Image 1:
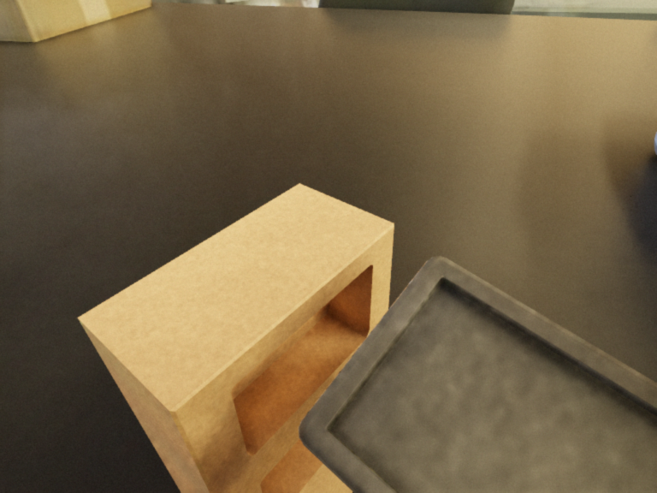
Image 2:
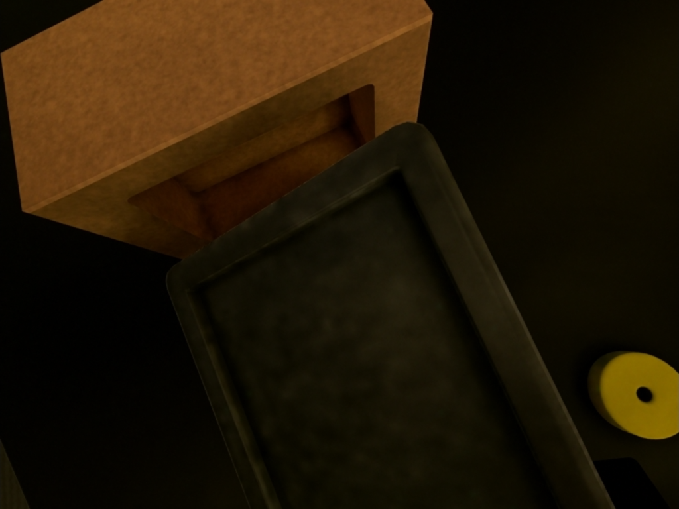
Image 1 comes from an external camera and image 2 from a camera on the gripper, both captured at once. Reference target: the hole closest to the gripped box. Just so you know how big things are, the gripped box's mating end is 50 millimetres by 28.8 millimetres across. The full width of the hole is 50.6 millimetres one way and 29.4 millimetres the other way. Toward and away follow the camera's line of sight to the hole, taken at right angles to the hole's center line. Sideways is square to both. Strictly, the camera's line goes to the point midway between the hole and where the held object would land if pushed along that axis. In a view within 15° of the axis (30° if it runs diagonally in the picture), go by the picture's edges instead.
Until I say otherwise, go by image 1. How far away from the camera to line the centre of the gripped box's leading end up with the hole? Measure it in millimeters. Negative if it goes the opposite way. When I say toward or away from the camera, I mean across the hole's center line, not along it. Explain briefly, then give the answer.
Image 1: leading end at [372, 354], hole at [314, 356]
Image 2: leading end at [306, 215], hole at [273, 180]
Let g be the gap along the axis, d the offset away from image 1's camera, and s the offset downward in image 1
s ≈ -8.2 mm
In image 1 it looks 11.2 mm out along the axis: 0.9 g + 0.44 d + 0.02 s = 11.2
In image 2 it looks 3.3 mm across the axis (right is positive): 0.64 d - 0.77 s = 3.3
Solving: g = 14.9 mm, d = -4.7 mm
Answer: +4.7
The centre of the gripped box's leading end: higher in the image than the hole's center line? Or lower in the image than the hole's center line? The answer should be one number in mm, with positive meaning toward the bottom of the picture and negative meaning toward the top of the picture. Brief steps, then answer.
Leading end at [372, 354], hole at [314, 356]
Gap along the axis ≈ 14.8 mm
Pushed straight in, it lands at [324, 324]
Its miss has a component of 32.6 px toward the top of the picture
Scale that way ≈ 3.98 px/mm
Offset = 32.6 / 3.98 = 8.2 mm
Answer: -8.2
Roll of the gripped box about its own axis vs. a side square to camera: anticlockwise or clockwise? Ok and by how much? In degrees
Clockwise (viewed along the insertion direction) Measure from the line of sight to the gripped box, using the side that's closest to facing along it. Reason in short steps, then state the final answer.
Across its leading end, its midline runs from [305, 442] to [431, 278]
Square to the camera, that would run from [310, 443] to [430, 271]
So it's rolled about 11° clockwise
Answer: 11 degrees clockwise
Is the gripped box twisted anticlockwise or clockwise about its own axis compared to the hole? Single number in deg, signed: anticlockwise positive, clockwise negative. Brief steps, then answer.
Across its leading end, its midline runs from [305, 442] to [431, 278]
Matched to the hole, that would run from [301, 430] to [427, 296]
So it's rolled about 20° anticlockwise
Answer: +20
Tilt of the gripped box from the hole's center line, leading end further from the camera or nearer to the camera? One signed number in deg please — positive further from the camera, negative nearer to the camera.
-6
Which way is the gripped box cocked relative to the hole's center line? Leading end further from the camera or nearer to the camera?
Nearer
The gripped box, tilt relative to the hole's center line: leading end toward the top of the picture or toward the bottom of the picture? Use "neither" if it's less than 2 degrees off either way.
Up
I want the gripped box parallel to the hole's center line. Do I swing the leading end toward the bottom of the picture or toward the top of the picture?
Down
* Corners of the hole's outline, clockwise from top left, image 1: [227, 391], [372, 262], [370, 333], [249, 459]
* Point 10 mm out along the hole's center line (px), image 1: [344, 377]
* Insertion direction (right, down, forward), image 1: [-0.76, -0.38, 0.52]
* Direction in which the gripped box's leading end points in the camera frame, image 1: [-0.75, -0.49, 0.44]
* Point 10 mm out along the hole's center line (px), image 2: [288, 218]
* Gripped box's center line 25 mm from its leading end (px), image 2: [359, 343]
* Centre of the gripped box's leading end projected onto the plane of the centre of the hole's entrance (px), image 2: [280, 151]
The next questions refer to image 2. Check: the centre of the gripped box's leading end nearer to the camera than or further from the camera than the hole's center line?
Nearer
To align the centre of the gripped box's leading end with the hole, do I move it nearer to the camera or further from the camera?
Further
